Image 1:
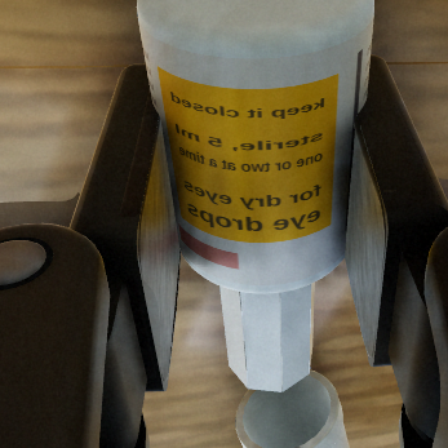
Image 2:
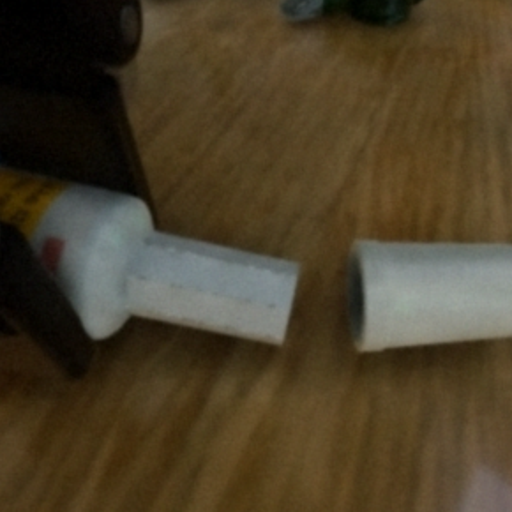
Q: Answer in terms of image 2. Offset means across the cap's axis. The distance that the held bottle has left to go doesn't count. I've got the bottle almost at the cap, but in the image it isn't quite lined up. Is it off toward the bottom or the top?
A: bottom
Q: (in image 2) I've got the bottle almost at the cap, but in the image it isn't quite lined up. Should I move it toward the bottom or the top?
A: top
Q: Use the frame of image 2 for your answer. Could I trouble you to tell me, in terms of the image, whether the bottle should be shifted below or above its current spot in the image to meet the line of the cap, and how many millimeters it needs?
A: Above, 1.1 mm
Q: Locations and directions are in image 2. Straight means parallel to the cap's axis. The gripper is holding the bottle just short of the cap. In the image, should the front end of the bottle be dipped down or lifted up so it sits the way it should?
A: up
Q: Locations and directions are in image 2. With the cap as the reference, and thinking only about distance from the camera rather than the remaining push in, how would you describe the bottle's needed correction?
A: Closer to the camera
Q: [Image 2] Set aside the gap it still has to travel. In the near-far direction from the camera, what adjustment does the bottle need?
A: Move it nearer the camera.
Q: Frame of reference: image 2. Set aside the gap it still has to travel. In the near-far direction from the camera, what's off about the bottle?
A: It's too far from the camera.
